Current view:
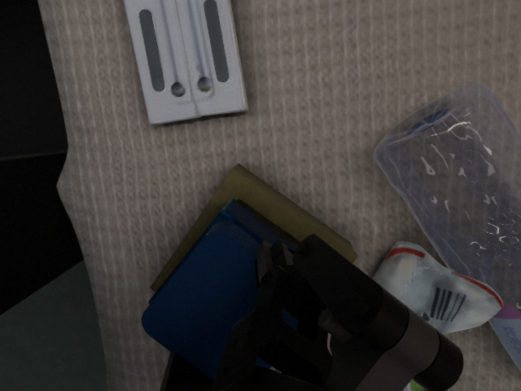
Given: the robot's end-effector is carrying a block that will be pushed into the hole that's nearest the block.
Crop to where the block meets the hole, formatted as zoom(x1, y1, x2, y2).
zoom(100, 100, 390, 390)
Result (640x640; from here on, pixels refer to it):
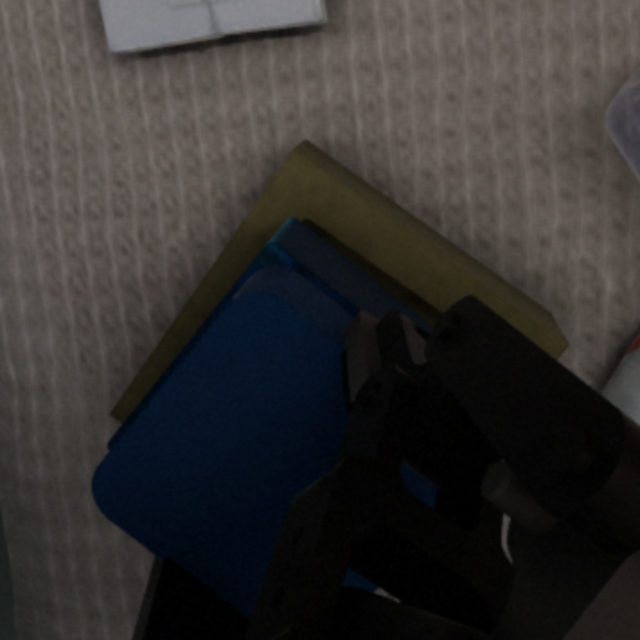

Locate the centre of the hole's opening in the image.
[335, 378]

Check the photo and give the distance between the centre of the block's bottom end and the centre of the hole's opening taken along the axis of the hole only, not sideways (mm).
4.0 mm

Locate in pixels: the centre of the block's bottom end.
[312, 379]

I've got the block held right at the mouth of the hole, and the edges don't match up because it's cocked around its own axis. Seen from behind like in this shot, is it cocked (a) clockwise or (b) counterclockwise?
a

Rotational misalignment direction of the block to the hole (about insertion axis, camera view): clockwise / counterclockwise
clockwise

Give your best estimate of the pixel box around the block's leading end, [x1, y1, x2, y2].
[149, 214, 481, 535]

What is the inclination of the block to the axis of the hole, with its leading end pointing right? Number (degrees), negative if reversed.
+1

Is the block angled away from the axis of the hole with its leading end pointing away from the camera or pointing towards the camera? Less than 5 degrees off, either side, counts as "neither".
neither

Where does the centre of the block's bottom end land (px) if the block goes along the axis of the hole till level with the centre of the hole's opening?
[314, 374]

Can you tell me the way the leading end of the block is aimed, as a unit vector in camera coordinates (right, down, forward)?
[0.07, -0.15, 0.99]
